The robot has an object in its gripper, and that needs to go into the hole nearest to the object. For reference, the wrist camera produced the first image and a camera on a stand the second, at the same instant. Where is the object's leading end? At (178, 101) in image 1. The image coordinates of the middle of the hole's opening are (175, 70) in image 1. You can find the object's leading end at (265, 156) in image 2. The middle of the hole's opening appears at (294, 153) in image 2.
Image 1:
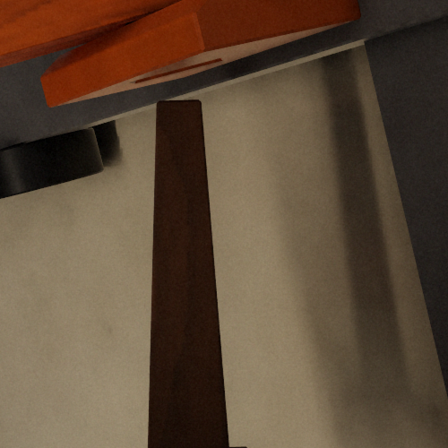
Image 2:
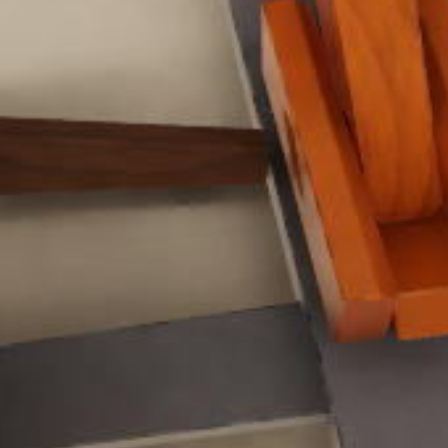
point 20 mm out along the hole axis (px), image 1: (223, 246)
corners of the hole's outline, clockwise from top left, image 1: (133, 81), (213, 58), (215, 60), (139, 82)
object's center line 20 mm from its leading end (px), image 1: (183, 283)
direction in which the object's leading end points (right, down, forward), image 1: [-0.03, -1.00, -0.07]
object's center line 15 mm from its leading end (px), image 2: (131, 155)
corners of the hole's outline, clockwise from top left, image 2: (283, 108), (292, 131), (305, 199), (296, 174)
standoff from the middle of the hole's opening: 3 mm
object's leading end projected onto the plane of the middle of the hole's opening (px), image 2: (294, 150)
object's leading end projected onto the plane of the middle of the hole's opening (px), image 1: (170, 71)
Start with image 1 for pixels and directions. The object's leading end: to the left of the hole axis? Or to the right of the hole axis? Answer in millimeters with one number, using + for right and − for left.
-1
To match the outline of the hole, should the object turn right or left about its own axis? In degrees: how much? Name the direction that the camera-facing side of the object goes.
left, 5 deg
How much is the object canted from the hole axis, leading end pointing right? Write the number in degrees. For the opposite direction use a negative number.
14
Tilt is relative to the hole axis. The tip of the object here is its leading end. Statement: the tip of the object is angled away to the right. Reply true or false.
true
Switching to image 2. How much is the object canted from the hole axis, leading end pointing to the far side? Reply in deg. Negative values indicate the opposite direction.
10
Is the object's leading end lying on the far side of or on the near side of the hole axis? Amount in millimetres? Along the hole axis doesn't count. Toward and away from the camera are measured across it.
0 mm
